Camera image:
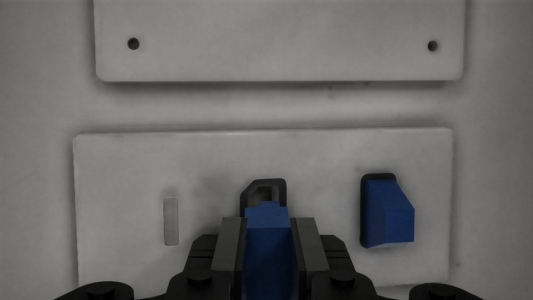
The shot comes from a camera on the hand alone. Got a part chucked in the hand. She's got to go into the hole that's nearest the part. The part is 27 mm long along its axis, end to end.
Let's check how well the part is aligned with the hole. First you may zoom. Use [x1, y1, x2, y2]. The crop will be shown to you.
[200, 160, 330, 290]
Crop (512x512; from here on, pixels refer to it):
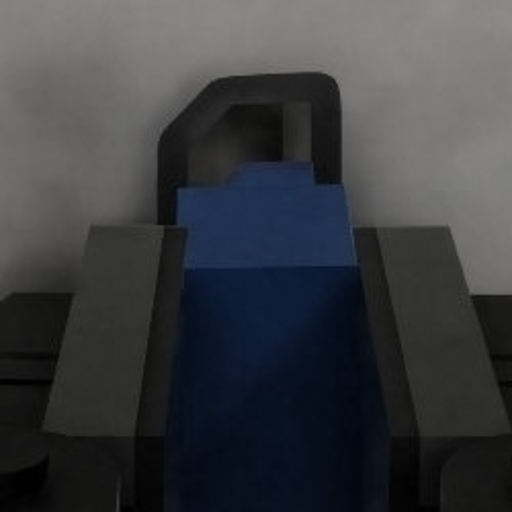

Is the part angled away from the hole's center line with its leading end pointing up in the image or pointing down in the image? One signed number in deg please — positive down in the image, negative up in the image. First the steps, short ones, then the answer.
Leading end at (262, 272)
20 mm back along its center line: (266, 374)
If it were straight, that would be at (316, 346)
The difference has a component of 27.3 px down in the image
At about 14.22 px/mm, that's 27.3 / 14.22 = 1.9 mm
Its rear end leans asin(1.9 / 20) = 5° that way, so its leading end points up in the image
Answer: -5

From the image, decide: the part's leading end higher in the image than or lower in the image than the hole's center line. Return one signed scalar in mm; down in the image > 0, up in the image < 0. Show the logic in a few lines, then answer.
Leading end at (262, 272), hole at (250, 222)
Gap along the axis ≈ 1.5 mm
Pushed straight in, it lands at (258, 267)
Its miss has a component of 45.8 px down in the image
Scale that way ≈ 12.65 px/mm
Offset = 45.8 / 12.65 = 3.6 mm
Answer: +3.6

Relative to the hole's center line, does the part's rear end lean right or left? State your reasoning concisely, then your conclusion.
Leading end at (262, 272)
20 mm back along its center line: (266, 374)
If it were straight, that would be at (316, 346)
The difference has a component of 49.1 px left
At about 14.38 px/mm, that's 49.1 / 14.38 = 3.4 mm
Its rear end leans asin(3.4 / 20) = 10° that way, so its leading end points right
Answer: Left

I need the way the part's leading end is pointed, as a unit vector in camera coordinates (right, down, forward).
[-0.01, -0.22, 0.98]

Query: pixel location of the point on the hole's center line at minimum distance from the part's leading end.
(253, 226)
